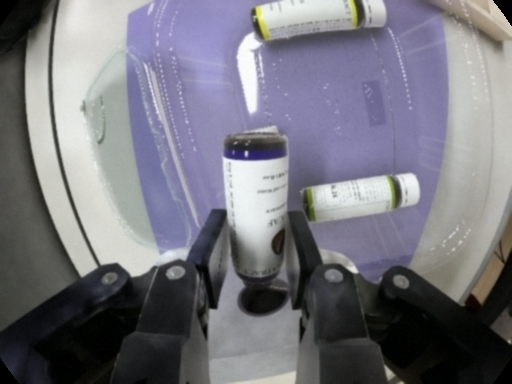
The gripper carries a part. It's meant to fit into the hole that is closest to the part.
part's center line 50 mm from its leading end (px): (255, 185)
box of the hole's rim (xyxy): [240, 279, 286, 313]
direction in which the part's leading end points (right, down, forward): [0.02, 0.92, 0.39]
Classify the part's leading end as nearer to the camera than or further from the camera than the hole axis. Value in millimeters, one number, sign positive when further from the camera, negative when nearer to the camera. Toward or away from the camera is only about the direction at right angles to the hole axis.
-12
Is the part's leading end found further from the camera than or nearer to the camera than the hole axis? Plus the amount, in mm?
nearer, 12 mm
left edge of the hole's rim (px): (240, 303)
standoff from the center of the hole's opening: 25 mm
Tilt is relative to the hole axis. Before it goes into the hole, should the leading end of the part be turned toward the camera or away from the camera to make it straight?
toward
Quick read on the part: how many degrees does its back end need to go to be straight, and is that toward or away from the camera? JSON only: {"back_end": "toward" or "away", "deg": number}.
{"back_end": "away", "deg": 7}
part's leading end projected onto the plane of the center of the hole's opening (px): (269, 308)
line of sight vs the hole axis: 44°
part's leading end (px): (258, 278)
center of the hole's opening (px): (263, 295)
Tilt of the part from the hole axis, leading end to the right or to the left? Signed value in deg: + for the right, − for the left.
-13
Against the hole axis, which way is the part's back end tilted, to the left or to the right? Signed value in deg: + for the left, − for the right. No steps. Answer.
-13
